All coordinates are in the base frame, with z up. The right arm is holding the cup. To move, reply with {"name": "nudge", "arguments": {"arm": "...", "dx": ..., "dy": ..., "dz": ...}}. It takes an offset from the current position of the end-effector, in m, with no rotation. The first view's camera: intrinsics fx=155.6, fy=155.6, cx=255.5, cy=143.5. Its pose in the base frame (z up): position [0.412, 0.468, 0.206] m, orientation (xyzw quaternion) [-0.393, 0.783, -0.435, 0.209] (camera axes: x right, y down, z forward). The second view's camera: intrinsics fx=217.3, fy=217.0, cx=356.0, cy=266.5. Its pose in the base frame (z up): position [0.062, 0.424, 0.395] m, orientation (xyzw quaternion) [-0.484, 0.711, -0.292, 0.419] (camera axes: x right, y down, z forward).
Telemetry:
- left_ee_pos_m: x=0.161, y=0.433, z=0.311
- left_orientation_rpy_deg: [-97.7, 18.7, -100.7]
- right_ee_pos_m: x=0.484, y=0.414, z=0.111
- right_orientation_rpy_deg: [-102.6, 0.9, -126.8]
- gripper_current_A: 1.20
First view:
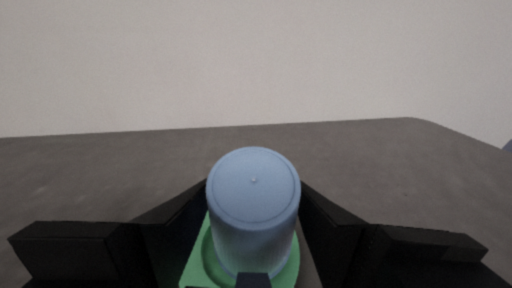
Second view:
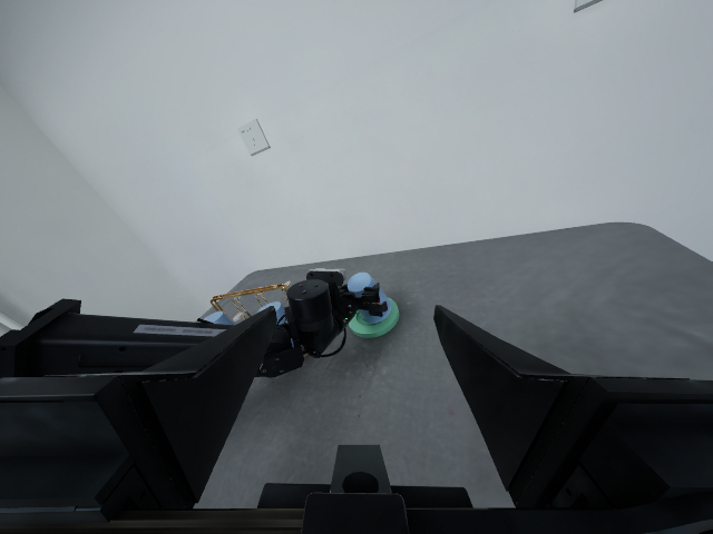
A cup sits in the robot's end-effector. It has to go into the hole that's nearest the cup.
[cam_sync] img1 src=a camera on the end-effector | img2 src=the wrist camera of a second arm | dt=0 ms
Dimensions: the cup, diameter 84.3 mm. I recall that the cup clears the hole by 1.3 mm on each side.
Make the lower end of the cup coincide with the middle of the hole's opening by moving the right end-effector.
{"name": "nudge", "arguments": {"arm": "right", "dx": 0.008, "dy": 0.012, "dz": -0.017}}

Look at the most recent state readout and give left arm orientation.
[-97.7, 18.7, -100.7]
